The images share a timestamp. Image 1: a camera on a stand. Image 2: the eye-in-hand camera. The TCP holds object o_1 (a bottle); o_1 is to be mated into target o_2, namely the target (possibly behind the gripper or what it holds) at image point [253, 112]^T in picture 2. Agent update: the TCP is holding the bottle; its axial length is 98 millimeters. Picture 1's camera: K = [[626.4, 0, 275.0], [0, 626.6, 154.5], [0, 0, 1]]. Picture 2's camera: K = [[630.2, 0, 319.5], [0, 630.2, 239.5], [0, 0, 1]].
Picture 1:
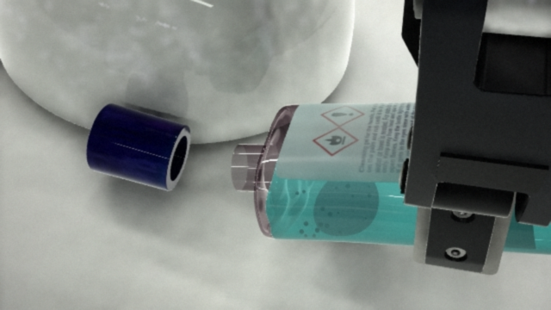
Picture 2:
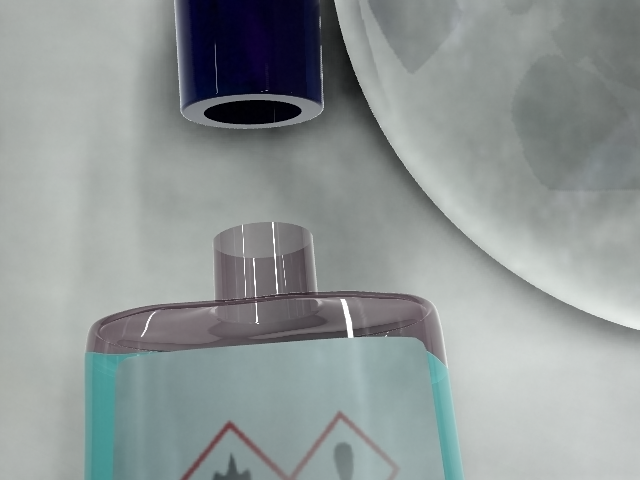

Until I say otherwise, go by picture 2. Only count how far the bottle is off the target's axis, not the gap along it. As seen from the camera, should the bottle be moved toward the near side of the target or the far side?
far

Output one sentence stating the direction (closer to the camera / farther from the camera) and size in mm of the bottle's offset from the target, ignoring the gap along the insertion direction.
The bottle is 2.6 mm closer to the camera.

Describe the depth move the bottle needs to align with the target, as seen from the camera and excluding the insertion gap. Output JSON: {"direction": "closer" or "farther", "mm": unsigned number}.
{"direction": "farther", "mm": 2.6}

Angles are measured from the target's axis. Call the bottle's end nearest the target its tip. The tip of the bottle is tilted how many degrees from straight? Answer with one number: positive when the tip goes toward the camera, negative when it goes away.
-17°
